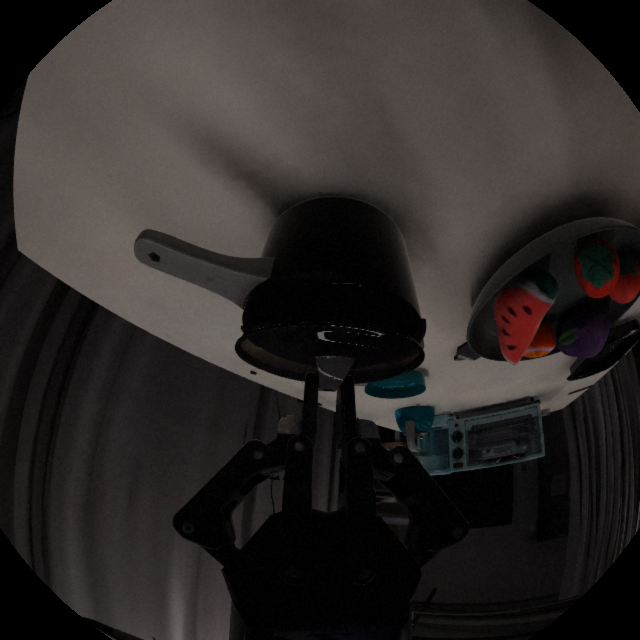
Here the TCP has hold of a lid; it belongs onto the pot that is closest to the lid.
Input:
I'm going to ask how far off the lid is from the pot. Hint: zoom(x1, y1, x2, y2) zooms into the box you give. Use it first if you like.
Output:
zoom(150, 130, 530, 510)
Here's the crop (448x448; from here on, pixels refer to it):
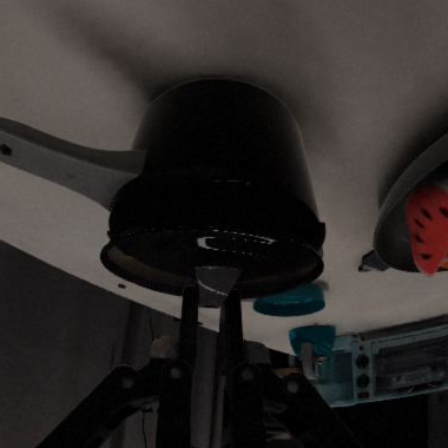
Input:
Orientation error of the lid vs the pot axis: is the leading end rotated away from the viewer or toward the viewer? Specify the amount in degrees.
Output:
toward, 6 degrees
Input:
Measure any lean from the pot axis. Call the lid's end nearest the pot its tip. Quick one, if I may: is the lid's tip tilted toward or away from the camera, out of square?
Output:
Toward
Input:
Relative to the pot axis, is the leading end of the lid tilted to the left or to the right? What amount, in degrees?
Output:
0 degrees
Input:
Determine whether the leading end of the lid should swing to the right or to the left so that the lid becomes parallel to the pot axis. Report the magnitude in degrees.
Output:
0 degrees
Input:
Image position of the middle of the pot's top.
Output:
[214, 244]
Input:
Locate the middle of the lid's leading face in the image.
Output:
[211, 265]
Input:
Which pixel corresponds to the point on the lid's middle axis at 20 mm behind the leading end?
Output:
[209, 304]
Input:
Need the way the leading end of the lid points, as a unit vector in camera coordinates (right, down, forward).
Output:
[0.06, -0.90, 0.42]
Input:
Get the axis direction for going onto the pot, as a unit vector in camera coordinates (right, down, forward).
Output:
[0.07, -0.86, 0.51]
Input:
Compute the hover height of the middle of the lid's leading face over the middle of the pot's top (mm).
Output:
13 mm
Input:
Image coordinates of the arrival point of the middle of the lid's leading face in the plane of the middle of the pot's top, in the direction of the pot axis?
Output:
[213, 243]
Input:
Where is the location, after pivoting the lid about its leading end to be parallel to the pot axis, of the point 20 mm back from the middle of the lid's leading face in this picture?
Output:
[209, 303]
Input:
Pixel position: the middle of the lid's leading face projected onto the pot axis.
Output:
[212, 266]
